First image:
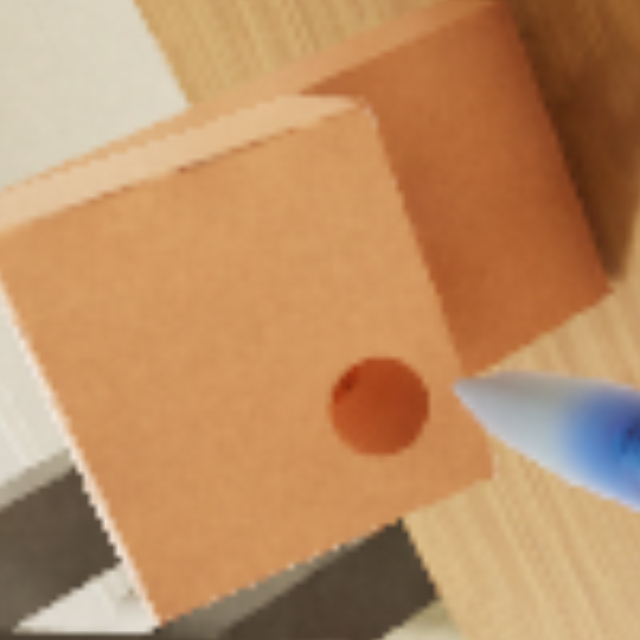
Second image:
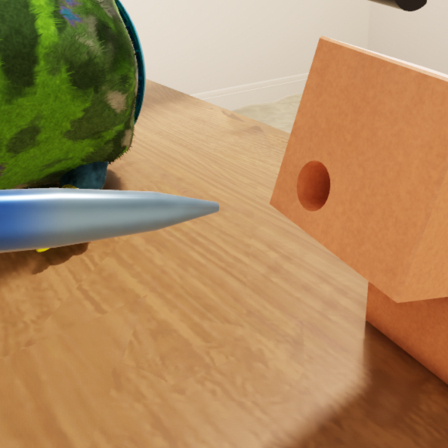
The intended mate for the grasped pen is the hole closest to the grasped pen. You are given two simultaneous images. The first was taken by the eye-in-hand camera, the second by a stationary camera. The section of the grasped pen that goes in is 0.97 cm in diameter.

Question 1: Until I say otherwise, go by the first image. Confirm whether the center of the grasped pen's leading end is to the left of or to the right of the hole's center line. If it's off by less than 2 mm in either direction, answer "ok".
ok

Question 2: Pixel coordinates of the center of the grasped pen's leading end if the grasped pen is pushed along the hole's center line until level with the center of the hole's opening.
[387, 345]

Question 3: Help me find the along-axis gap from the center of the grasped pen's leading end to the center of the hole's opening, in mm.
29.0 mm

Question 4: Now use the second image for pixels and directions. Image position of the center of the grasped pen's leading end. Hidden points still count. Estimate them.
[216, 207]

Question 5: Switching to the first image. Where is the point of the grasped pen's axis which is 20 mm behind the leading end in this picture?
[546, 416]

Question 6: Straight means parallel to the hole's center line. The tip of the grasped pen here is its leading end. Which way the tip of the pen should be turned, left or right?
It should be turned to the right.

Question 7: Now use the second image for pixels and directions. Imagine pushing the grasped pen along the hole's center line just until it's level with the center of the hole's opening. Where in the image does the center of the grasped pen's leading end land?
[325, 210]

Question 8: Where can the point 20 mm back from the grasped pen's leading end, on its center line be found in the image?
[115, 213]

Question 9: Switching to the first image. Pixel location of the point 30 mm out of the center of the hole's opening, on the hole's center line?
[456, 460]

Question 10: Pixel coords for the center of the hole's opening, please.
[379, 407]

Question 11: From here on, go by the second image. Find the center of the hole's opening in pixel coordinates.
[312, 185]

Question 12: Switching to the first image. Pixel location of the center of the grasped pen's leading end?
[462, 387]

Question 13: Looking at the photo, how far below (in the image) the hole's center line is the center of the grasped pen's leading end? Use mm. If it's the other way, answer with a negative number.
-7.4

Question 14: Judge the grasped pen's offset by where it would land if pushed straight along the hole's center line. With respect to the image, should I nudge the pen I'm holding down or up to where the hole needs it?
down

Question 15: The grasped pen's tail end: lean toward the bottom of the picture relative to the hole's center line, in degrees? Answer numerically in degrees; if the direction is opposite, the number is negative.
-2

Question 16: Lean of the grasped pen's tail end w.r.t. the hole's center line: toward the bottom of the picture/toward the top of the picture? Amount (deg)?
Up, 2°

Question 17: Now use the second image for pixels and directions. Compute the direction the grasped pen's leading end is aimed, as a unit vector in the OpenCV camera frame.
[0.78, -0.02, 0.63]

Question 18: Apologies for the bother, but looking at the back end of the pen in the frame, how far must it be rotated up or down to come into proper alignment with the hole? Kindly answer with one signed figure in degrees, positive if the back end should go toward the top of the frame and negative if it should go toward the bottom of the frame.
+5°
